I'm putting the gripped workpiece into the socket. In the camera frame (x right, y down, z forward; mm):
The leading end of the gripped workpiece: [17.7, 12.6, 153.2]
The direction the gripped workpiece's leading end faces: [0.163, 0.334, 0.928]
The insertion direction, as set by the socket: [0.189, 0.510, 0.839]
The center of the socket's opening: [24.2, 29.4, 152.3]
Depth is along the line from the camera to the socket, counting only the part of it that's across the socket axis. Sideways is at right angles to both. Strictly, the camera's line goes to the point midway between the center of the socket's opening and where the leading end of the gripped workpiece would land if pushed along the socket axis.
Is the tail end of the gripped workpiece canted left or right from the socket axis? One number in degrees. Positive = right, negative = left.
0
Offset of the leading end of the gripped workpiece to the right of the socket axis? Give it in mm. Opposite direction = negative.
-3.3
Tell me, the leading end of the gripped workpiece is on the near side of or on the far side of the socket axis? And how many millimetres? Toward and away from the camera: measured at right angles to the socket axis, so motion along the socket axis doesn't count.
15.2 mm to the far side
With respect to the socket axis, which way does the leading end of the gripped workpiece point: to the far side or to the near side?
far side
